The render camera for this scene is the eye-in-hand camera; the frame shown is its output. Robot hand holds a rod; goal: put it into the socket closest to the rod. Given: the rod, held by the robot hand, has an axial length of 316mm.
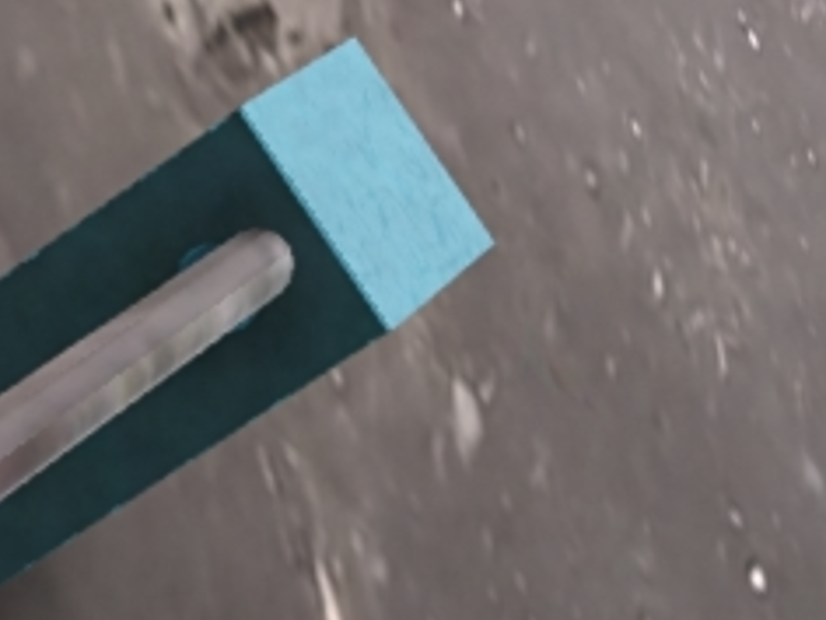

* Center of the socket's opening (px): (218, 288)
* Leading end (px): (268, 256)
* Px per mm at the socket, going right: 8.5
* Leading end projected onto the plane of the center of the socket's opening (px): (268, 256)
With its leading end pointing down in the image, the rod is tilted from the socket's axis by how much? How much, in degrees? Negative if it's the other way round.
-1
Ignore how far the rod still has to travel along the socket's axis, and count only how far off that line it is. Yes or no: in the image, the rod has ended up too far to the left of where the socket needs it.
No
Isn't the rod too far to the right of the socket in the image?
Yes
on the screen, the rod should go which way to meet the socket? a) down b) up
a
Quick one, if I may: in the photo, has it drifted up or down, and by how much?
Up, 4.4 mm
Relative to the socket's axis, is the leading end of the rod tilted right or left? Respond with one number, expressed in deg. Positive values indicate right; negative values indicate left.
0
